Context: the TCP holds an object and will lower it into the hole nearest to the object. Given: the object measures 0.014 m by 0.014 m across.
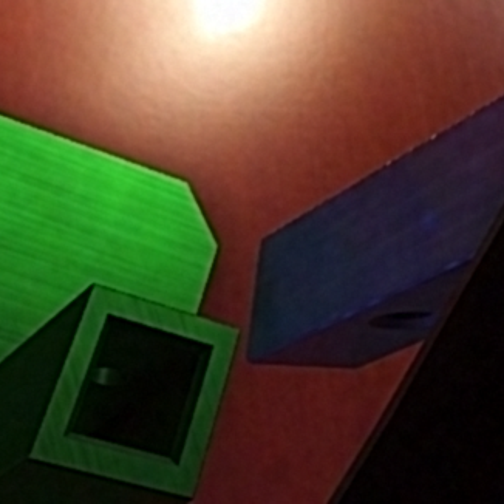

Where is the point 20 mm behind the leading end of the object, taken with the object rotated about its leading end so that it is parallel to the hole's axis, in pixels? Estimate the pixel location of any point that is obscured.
(384, 248)

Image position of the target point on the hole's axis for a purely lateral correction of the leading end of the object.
(312, 265)

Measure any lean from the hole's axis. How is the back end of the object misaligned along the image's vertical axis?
Tilted down

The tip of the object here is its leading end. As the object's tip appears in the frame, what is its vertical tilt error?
Tip tilted up

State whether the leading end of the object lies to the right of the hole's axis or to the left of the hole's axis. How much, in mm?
0.3 mm left

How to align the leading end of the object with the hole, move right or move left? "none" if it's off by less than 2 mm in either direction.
none

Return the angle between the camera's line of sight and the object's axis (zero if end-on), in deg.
27.3

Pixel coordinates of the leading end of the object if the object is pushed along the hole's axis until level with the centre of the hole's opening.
(126, 429)

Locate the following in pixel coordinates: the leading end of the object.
(298, 308)

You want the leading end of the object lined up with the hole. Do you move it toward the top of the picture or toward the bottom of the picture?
up

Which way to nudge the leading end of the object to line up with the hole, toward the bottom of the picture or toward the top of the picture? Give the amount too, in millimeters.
5.5 mm up

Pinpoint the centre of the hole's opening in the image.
(142, 389)

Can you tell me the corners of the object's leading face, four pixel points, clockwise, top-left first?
(254, 247), (352, 257), (343, 369), (240, 364)

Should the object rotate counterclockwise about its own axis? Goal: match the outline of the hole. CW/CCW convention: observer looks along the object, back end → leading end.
no

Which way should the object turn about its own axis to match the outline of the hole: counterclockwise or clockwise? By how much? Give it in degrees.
12.1° clockwise
